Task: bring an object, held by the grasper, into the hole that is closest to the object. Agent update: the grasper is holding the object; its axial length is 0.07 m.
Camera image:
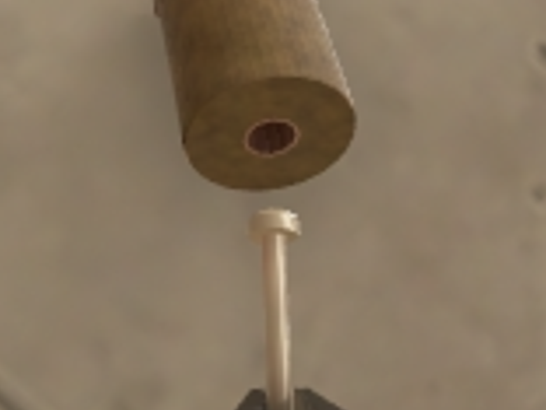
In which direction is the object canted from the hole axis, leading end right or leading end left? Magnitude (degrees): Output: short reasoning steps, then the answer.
Leading end at x=272, y=216
20 mm back along its center line: x=277, y=338
If it were straight, that would be at x=297, y=324
The difference has a component of 23.2 px left
At about 6.73 px/mm, that's 23.2 / 6.73 = 3.4 mm
Its back end leans asin(3.4 / 20) = 10° that way, so its leading end points right
Answer: 10 degrees right

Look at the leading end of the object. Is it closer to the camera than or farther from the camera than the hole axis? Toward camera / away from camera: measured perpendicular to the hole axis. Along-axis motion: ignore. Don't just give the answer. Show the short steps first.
Leading end at x=272, y=216, hole at x=271, y=137
Gap along the axis ≈ 22.9 mm
Pushed straight in, it lands at x=247, y=112
Its miss has a component of 30.0 px closer to the camera
Scale that way ≈ 3.75 px/mm
Offset = 30.0 / 3.75 = 8.0 mm
Answer: closer

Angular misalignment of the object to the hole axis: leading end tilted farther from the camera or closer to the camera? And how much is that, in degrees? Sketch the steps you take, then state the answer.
If it were straight, the object would be seen about 54° from end-on
It's seen about 67° from end-on
Its back end leans 67 - 54 = 13° farther from the camera, so its leading end points closer to the camera
Answer: 13 degrees closer
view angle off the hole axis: 49 degrees
